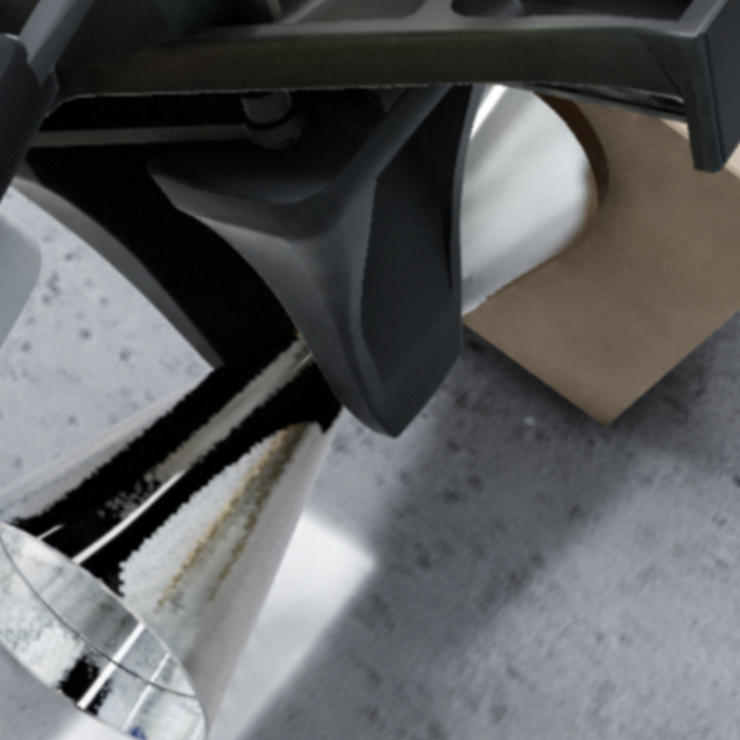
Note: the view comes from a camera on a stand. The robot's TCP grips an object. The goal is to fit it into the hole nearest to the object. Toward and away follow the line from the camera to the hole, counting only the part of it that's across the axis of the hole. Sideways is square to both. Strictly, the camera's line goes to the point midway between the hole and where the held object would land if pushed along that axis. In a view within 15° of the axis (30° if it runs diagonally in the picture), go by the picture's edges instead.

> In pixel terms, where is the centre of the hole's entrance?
(497, 143)

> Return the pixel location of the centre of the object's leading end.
(493, 163)

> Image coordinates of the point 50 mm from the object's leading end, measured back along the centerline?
(330, 347)

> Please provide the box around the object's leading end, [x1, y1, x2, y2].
[394, 61, 598, 258]

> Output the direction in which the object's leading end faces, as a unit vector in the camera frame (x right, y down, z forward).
[0.53, -0.65, 0.54]

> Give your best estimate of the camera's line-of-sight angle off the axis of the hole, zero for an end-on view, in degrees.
52°

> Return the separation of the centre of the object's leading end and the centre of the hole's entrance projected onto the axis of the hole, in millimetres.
3.0 mm

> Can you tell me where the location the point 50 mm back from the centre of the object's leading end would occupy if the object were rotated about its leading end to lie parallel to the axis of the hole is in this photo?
(346, 365)

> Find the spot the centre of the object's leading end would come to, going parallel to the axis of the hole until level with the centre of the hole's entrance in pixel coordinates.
(501, 152)

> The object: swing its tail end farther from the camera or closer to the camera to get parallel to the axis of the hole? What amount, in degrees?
Farther, 2°

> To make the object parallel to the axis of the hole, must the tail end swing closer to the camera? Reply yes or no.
No

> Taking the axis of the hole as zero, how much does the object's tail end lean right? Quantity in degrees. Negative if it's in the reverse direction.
-4

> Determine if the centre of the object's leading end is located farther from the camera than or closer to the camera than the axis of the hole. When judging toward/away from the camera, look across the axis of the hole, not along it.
Farther

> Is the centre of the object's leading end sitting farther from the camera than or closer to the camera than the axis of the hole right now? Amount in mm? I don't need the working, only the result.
Farther, 1.4 mm

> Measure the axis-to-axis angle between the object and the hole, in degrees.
5°
